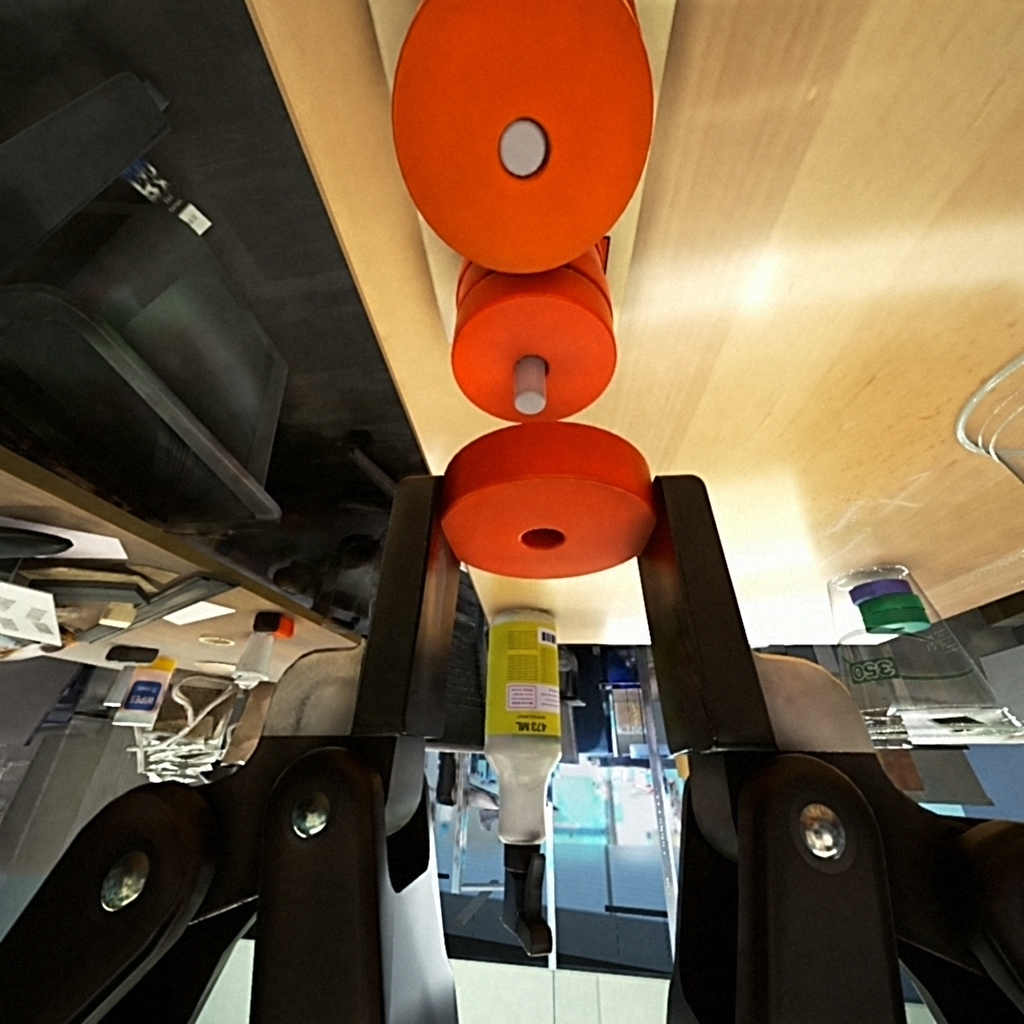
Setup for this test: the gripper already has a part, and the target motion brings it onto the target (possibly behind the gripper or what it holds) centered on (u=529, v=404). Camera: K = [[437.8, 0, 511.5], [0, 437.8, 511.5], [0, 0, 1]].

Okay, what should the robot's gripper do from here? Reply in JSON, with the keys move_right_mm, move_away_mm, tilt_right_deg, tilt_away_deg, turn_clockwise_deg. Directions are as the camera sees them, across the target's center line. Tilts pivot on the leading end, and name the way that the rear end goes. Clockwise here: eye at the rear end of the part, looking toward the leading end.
{"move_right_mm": -2.7, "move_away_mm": 2.3, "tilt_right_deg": 0, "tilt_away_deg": 1, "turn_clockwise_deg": 0}
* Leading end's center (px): (544, 489)
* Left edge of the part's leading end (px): (444, 491)
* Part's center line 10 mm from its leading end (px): (546, 538)
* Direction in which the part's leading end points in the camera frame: [0.01, -0.86, 0.51]
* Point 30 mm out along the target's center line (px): (530, 528)
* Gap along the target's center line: 23 mm
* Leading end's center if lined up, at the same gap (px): (530, 496)
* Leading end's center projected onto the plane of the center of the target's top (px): (542, 395)
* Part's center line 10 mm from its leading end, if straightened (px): (546, 538)
